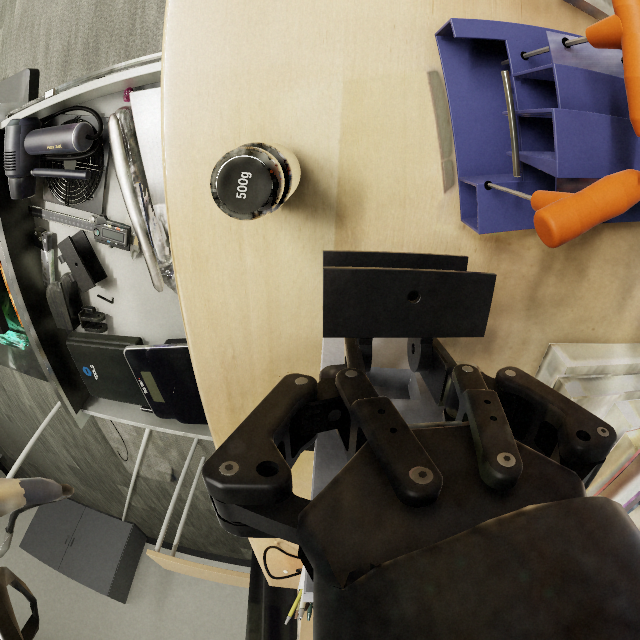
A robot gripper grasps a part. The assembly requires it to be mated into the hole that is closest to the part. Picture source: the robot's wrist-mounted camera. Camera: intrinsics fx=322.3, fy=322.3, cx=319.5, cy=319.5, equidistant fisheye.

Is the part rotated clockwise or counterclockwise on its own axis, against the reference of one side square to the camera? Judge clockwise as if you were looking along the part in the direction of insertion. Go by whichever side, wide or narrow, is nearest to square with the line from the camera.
counterclockwise
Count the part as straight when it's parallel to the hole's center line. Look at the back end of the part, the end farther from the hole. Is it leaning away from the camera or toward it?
Away
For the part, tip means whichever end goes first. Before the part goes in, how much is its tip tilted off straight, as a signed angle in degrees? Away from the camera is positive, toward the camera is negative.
-5.4°
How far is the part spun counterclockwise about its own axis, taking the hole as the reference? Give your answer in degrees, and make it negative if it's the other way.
2.3
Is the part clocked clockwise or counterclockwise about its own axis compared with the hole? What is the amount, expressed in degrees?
counterclockwise, 2.3 degrees
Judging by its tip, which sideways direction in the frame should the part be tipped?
Left
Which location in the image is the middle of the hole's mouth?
(385, 382)
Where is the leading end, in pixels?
(388, 369)
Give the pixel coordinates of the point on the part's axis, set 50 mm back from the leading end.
(399, 276)
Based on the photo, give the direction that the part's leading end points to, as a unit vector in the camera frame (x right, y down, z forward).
[0.00, 0.91, 0.42]
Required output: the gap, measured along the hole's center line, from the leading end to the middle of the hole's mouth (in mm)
11.4 mm
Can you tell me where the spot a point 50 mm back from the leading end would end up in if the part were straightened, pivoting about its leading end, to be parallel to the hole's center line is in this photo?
(408, 281)
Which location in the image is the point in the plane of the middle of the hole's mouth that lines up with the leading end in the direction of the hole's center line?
(384, 385)
